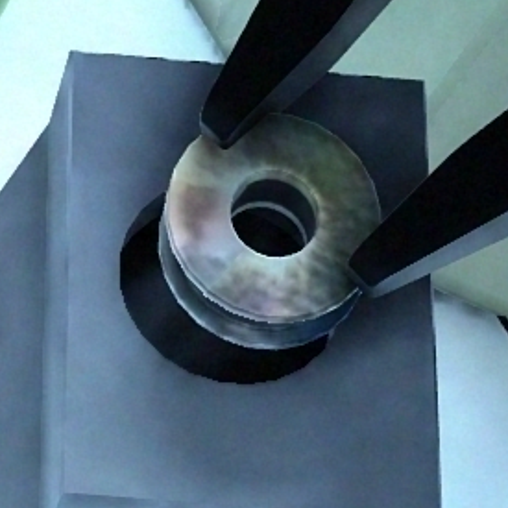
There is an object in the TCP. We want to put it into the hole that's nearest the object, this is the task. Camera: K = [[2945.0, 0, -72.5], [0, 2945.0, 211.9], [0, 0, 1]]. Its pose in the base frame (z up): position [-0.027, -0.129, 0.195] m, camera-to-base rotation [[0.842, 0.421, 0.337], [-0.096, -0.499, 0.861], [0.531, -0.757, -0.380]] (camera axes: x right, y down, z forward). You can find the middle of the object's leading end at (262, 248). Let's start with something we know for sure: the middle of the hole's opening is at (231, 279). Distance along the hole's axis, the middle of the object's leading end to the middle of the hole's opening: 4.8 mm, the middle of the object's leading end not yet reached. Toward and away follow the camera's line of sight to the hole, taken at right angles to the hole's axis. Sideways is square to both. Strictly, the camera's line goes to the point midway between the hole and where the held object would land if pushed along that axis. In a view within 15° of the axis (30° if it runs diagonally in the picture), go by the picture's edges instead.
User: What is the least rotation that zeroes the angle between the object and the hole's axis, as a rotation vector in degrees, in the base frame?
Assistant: [-8, 1, -4]

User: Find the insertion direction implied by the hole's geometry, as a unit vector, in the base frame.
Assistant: [0.40, 0.55, -0.73]

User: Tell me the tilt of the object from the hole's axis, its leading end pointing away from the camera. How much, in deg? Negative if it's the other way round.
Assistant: 8

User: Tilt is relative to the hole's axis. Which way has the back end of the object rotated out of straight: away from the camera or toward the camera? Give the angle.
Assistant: Toward the camera, 8°

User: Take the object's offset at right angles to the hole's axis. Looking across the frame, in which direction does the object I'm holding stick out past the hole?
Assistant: To the right.

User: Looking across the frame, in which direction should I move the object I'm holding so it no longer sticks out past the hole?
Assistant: To the left.

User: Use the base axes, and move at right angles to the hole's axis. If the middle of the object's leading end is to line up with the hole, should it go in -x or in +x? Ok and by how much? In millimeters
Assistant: -x, 1.8 mm

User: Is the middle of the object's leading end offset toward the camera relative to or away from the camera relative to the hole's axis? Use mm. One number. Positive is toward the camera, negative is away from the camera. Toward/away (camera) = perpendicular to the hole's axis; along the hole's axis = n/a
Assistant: -2.4

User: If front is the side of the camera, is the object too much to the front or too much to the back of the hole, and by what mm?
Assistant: Too much to the back, 2.4 mm.

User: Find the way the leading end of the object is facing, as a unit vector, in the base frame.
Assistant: [0.37, 0.67, -0.64]

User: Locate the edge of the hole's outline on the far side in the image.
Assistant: (273, 188)

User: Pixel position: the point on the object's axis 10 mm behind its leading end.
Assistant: (281, 219)

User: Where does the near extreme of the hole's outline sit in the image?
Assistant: (188, 373)

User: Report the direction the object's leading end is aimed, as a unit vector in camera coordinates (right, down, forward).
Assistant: [-0.09, 0.31, 0.95]

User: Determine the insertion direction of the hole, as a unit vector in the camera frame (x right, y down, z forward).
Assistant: [-0.10, 0.44, 0.89]

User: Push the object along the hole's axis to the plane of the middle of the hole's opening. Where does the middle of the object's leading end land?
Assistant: (253, 267)
